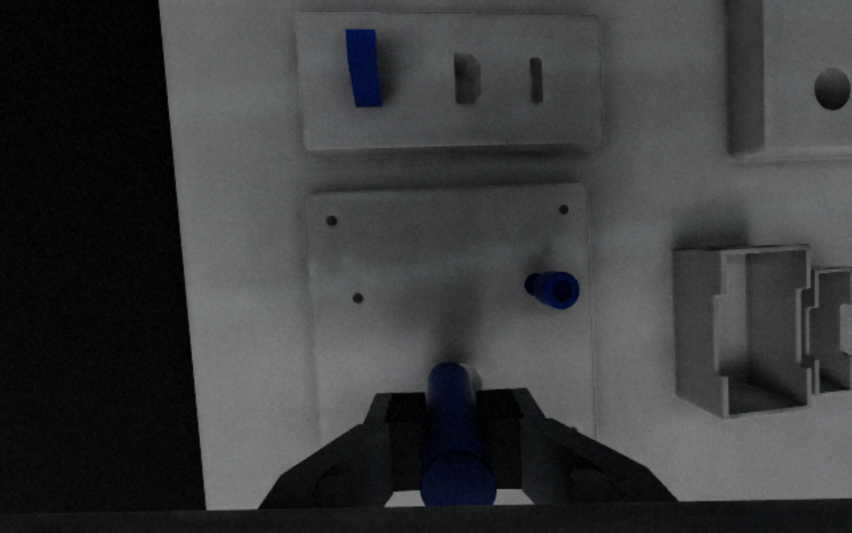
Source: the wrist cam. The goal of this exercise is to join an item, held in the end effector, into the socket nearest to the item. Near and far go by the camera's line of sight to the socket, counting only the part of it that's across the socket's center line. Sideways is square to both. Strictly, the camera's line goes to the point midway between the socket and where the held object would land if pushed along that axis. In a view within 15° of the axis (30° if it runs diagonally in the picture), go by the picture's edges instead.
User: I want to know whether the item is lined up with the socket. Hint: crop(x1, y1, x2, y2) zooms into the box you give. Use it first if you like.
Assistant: crop(380, 300, 590, 510)
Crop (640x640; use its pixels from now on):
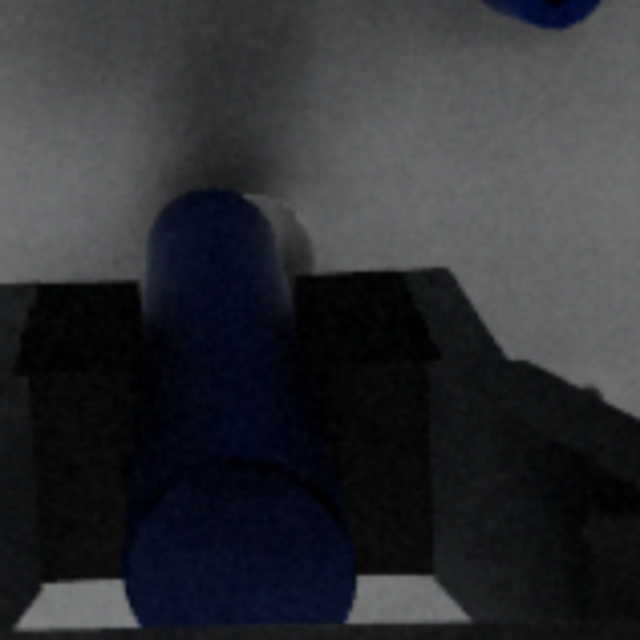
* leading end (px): x=211, y=250
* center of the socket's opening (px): x=249, y=261
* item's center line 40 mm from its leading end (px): x=231, y=480
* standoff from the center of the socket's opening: 4 mm
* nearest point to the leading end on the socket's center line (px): x=255, y=275
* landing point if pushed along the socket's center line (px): x=206, y=237
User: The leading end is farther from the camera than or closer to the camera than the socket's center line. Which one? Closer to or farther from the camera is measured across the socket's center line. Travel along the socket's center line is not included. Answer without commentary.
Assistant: closer
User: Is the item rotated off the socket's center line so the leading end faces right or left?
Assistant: right
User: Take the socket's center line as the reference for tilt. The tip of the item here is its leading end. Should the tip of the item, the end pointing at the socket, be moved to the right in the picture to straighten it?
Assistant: No
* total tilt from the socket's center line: 8 degrees
